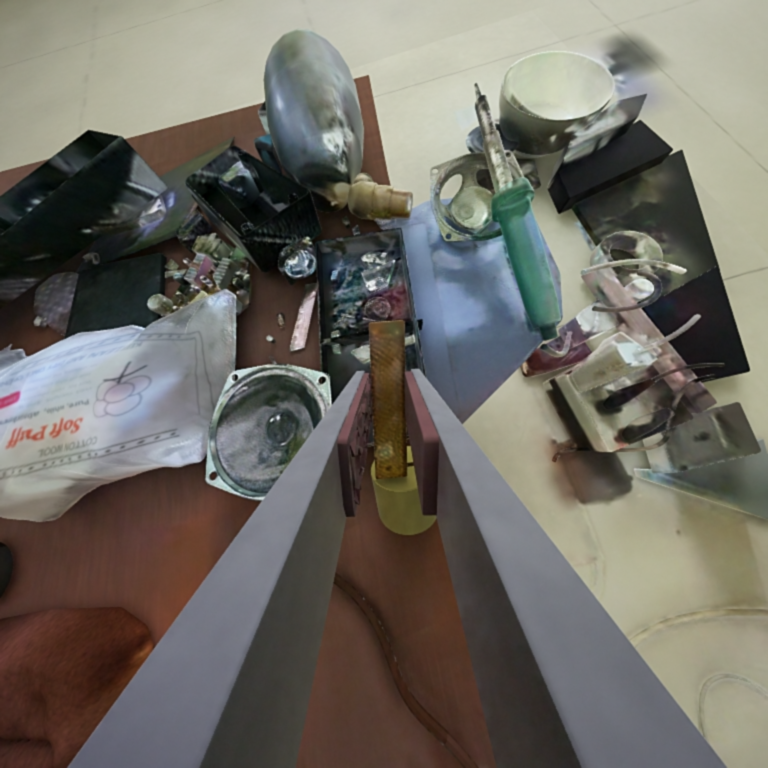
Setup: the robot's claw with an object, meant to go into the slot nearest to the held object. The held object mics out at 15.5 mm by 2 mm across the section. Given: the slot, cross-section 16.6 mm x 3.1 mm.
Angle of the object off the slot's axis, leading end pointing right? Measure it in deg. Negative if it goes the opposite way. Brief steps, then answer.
Leading end at [391, 477]
50 mm back along its center line: [387, 378]
If it were straight, that would be at [375, 381]
The difference has a component of 12.0 px right
At about 2.41 px/mm, that's 12.0 / 2.41 = 5.0 mm
Its back end leans asin(5.0 / 50) = 6° that way, so its leading end points left
Answer: -6
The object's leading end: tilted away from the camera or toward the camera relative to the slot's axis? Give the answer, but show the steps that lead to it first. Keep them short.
If it were straight, the object would be seen about 48° from end-on
It's seen about 50° from end-on
Its back end leans 50 - 48 = 2° away from the camera, so its leading end points toward the camera
Answer: toward
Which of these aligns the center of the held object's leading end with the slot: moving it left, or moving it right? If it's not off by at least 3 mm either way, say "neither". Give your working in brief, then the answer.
Leading end at [391, 477], slot at [402, 465]
Gap along the axis ≈ 1.2 mm
Pushed straight in, it lands at [391, 479]
Its miss has a component of 12.9 px left
Scale that way ≈ 1.98 px/mm
Offset = 12.9 / 1.98 = 6.5 mm
Answer: right
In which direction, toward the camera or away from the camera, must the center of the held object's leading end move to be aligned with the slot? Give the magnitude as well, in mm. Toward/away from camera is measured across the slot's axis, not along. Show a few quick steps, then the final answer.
Leading end at [391, 477], slot at [402, 465]
Gap along the axis ≈ 1.2 mm
Pushed straight in, it lands at [391, 479]
Its miss has a component of 12.6 px toward the camera
Scale that way ≈ 1.41 px/mm
Offset = 12.6 / 1.41 = 8.9 mm
Answer: away, 8.9 mm
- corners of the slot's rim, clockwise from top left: [386, 465], [417, 461], [418, 465], [386, 469]
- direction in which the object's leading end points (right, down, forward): [0.04, 0.96, 0.29]
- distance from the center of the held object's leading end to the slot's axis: 11.1 mm
